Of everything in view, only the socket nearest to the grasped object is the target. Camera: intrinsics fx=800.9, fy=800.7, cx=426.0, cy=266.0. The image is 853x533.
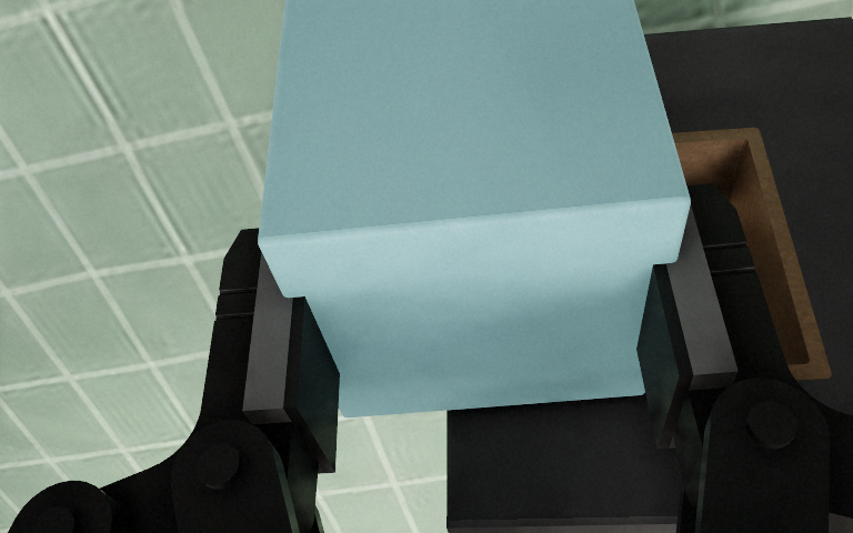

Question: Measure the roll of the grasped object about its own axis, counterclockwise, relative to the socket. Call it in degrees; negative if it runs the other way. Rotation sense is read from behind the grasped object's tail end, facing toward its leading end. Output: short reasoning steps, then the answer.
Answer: Across its leading end, its midline runs from [346, 294] to [620, 269]
Matched to the socket, that would run from [346, 289] to [621, 275]
So it's rolled about 3° counterclockwise
Answer: 3
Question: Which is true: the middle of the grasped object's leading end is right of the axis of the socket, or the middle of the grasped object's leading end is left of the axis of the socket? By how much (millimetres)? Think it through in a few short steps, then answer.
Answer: Leading end at [481, 282], socket at [634, 247]
Gap along the axis ≈ 5.3 mm
Pushed straight in, it lands at [483, 297]
Its miss has a component of 150.0 px left
Scale that way ≈ 5.27 px/mm
Offset = 150.0 / 5.27 = 28.5 mm
Answer: left, 28.5 mm
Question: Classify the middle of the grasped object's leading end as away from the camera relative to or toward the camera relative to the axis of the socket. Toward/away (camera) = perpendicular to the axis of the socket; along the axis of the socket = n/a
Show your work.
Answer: Leading end at [481, 282], socket at [634, 247]
Gap along the axis ≈ 5.3 mm
Pushed straight in, it lands at [483, 297]
Its miss has a component of 53.7 px toward the camera
Scale that way ≈ 4.33 px/mm
Offset = 53.7 / 4.33 = 12.4 mm
Answer: toward
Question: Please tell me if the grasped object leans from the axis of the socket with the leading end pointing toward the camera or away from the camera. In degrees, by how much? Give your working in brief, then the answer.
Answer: If it were straight, the grasped object would be seen about 33° from end-on
It's seen about 34° from end-on
Its tail end leans 34 - 33 = 1° away from the camera, so its leading end points toward the camera
Answer: toward, 1°
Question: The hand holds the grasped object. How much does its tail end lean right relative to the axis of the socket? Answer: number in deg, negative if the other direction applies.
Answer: 0
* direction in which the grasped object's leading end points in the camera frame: [0.12, 0.57, 0.81]
